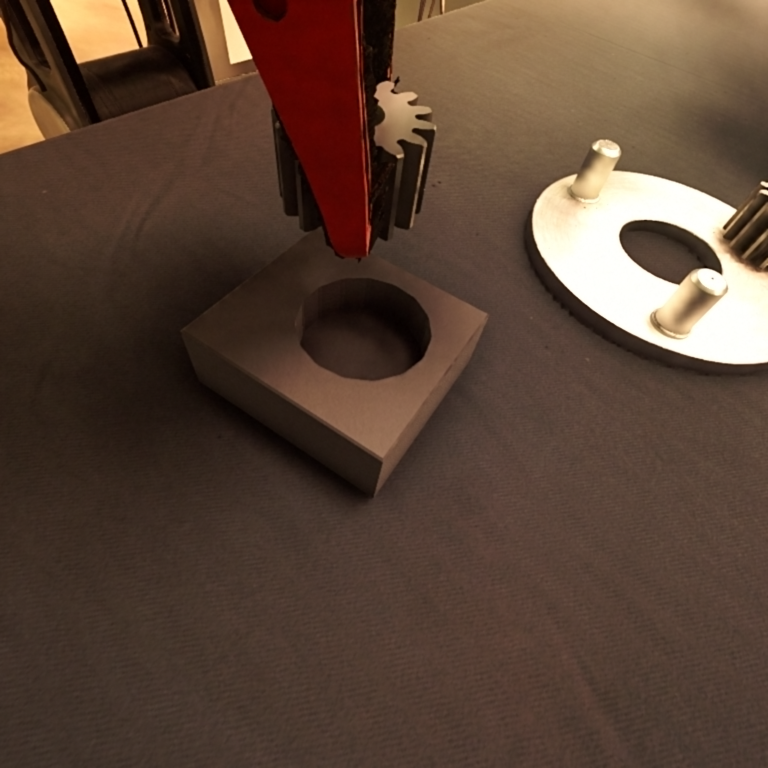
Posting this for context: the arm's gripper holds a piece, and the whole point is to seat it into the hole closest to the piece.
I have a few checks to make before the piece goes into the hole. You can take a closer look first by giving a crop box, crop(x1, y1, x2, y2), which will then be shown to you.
crop(190, 70, 530, 410)
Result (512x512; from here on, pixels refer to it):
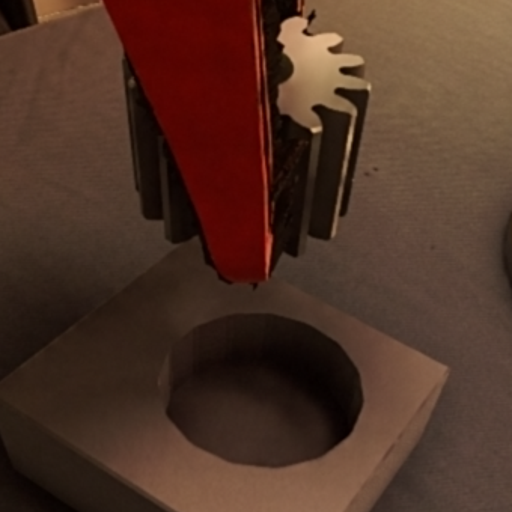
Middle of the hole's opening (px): [262, 383]
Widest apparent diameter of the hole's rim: 205 px
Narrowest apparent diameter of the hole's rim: 153 px
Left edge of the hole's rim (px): [159, 373]
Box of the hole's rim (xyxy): [159, 313, 363, 467]
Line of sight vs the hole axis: 42°
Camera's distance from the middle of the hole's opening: 14.8 cm
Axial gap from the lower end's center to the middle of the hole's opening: 27.1 mm
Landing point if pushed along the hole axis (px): [236, 298]
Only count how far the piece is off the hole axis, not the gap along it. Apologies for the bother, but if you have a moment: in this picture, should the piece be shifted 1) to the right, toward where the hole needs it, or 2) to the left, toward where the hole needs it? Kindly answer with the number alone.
1
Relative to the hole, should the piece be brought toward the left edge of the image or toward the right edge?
It should be brought toward the right edge.
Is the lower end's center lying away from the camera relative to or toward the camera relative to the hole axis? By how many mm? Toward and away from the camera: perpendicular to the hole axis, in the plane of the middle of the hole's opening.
Away, 25.8 mm
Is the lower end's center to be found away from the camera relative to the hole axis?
Yes
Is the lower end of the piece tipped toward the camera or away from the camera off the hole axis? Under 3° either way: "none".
none
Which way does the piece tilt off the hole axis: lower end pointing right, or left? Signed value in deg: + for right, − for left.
1
